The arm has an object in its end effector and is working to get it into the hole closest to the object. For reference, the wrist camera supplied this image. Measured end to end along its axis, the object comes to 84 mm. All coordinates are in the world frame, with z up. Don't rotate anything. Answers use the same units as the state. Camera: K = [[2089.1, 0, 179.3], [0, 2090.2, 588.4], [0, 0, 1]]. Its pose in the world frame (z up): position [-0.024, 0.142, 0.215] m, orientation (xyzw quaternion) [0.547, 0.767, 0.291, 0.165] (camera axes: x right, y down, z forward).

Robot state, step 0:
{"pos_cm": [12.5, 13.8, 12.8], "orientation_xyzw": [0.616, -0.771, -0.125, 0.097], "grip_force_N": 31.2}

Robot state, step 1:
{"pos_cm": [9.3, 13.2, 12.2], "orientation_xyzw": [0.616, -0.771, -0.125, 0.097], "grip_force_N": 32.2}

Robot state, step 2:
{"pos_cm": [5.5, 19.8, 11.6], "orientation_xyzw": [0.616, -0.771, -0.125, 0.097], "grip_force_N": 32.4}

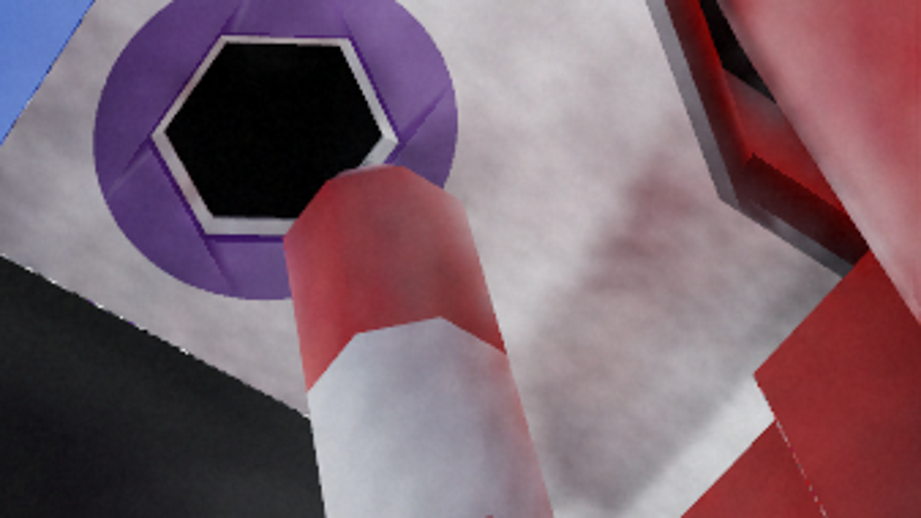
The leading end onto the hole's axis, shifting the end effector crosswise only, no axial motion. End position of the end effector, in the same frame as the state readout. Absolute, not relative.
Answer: [5.5, 19.0, 11.6]
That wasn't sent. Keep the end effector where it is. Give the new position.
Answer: [5.5, 19.8, 11.6]
